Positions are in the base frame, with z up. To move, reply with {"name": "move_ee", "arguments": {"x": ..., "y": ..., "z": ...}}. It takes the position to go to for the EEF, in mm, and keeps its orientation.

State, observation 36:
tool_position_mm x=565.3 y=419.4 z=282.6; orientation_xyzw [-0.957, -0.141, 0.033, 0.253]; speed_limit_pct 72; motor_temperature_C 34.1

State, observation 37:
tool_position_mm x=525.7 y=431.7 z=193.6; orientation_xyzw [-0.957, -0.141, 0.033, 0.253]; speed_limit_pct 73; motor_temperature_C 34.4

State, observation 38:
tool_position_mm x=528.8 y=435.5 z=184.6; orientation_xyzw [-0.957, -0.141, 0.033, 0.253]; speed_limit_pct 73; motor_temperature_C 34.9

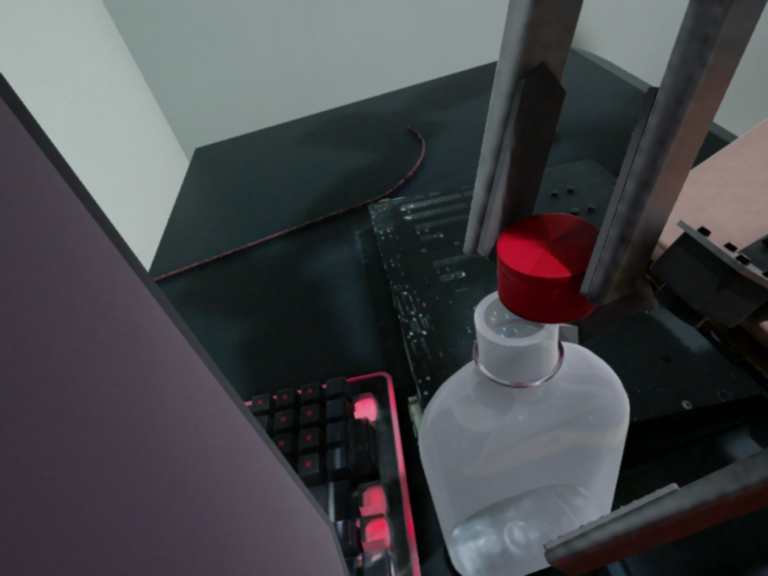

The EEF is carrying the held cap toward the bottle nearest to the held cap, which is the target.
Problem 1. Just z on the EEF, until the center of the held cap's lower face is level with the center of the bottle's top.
{"name": "move_ee", "arguments": {"x": 528.8, "y": 435.5, "z": 181.3}}
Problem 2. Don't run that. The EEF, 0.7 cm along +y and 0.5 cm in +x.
{"name": "move_ee", "arguments": {"x": 533.8, "y": 442.5, "z": 184.6}}
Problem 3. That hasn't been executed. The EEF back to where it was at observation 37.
{"name": "move_ee", "arguments": {"x": 525.7, "y": 431.7, "z": 193.6}}
